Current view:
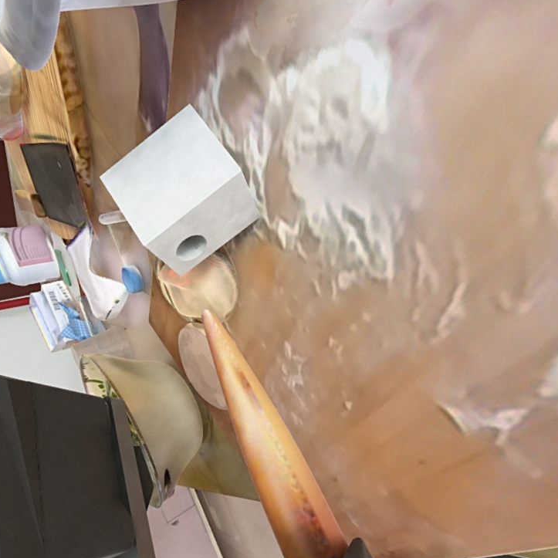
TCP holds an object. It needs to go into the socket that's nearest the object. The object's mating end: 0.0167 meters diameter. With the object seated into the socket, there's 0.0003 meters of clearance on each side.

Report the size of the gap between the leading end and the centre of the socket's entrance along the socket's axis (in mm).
34.4 mm

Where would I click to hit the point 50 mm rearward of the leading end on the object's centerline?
(248, 404)

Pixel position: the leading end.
(205, 311)

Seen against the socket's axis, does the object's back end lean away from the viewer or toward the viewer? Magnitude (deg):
away, 1°

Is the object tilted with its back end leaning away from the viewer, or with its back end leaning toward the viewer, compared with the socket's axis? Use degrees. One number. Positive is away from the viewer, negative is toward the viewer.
1

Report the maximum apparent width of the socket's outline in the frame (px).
34 px

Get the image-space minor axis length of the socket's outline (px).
21 px

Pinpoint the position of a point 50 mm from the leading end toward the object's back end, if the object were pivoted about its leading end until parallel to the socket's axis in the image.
(261, 396)

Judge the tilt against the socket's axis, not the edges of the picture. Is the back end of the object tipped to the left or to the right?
left

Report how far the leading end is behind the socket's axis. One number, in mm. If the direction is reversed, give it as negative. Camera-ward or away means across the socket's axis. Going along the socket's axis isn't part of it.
-1.6

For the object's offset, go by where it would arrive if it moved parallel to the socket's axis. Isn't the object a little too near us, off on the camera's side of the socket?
Yes

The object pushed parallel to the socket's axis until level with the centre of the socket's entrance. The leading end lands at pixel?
(171, 259)

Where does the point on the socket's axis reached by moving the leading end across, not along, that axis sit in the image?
(226, 299)

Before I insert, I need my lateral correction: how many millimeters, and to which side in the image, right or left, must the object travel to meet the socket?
11.7 mm, right

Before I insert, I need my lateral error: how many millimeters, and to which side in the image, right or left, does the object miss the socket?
11.7 mm, left

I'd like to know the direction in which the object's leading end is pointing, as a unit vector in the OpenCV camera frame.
[-0.43, -0.88, 0.22]

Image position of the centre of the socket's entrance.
(191, 248)
